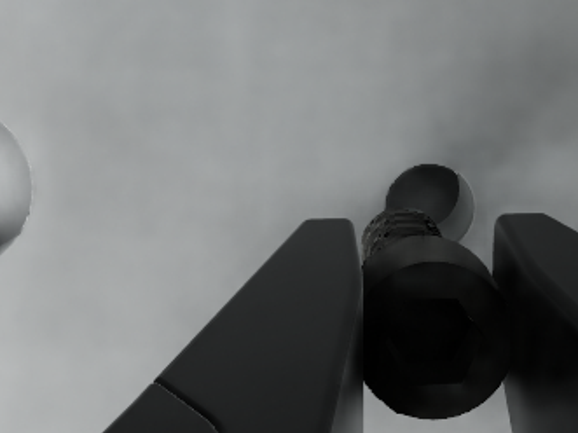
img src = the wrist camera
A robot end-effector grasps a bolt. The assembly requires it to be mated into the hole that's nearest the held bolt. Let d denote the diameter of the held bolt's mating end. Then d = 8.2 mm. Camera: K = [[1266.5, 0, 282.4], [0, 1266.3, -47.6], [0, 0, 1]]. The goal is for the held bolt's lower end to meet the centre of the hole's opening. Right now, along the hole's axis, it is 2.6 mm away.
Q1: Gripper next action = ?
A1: Shift the bolt 0.32 cm right and 0.32 cm up in the image. Then guide it straight in.
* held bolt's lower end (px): (400, 245)
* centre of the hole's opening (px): (429, 207)
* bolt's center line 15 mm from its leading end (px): (416, 290)
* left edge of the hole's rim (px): (386, 208)
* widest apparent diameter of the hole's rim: 87 px
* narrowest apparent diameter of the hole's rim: 86 px
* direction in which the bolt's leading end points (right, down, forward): [0.00, -0.03, 1.00]
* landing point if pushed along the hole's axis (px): (398, 239)
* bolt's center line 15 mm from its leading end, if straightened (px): (417, 286)
